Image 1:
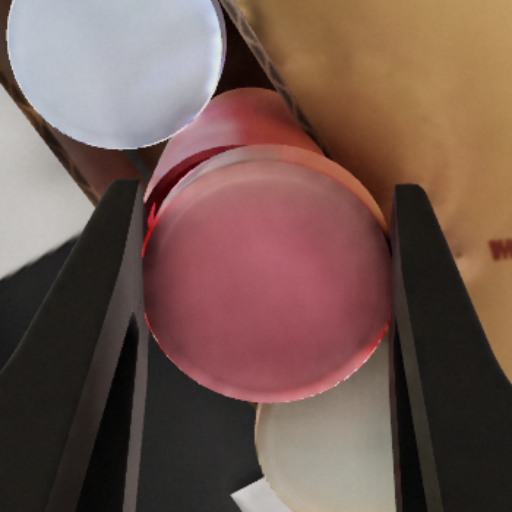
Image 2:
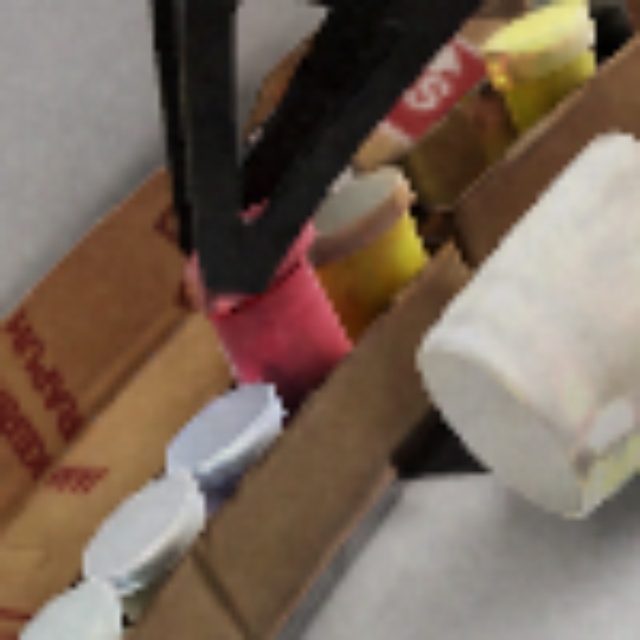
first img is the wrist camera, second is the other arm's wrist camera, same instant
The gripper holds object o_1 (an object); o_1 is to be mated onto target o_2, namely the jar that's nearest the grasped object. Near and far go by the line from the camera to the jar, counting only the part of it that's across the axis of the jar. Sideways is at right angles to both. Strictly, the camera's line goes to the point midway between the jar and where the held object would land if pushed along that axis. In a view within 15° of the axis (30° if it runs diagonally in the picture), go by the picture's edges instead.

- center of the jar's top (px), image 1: (238, 243)
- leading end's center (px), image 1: (270, 264)
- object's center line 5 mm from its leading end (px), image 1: (269, 276)
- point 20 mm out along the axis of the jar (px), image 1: (231, 295)
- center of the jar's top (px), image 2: (254, 283)
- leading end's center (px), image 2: (256, 268)
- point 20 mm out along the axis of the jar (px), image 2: (218, 206)
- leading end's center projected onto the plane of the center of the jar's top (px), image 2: (259, 274)
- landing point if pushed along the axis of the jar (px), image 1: (271, 260)

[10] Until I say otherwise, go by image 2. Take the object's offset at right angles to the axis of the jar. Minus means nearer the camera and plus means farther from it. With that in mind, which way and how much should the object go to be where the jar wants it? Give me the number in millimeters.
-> -4.1 mm

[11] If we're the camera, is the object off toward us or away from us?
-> away from us

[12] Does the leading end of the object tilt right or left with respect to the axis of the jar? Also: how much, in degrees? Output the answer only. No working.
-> right, 0.6 deg

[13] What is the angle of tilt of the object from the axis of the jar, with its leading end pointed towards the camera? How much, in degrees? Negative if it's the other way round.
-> -1.3

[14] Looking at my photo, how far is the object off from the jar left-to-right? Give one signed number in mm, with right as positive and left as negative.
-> +1.9 mm

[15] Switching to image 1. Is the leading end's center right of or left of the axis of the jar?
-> right
